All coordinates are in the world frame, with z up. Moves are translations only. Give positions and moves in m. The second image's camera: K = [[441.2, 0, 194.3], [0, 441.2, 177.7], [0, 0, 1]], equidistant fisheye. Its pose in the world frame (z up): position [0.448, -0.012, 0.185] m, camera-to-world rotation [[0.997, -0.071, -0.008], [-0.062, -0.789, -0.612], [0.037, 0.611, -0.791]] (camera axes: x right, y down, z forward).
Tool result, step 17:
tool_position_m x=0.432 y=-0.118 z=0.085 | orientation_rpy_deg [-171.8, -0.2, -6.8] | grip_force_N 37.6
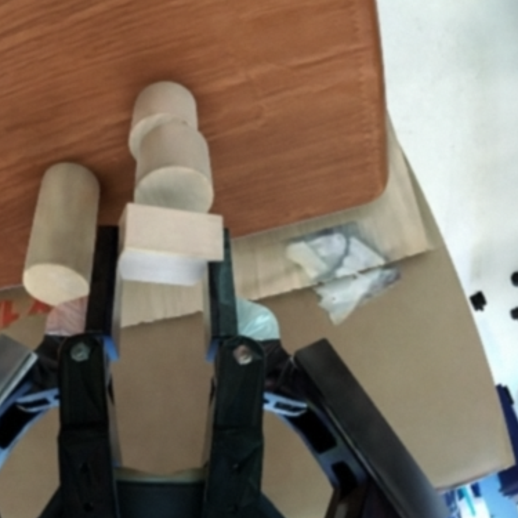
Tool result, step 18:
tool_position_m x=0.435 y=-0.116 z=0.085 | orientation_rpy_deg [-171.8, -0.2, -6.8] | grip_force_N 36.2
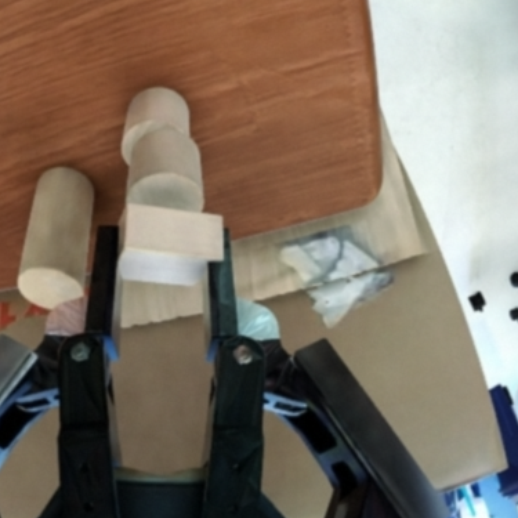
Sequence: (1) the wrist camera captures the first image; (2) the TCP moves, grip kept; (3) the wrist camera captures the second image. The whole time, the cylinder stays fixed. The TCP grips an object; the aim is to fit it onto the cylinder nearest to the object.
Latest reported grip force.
36.2 N
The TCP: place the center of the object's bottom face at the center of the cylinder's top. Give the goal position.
x=0.434 y=-0.123 z=0.067
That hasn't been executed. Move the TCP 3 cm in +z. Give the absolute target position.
x=0.435 y=-0.116 z=0.115
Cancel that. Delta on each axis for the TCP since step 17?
x=0.003 y=0.002 z=0.000
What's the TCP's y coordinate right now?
-0.116
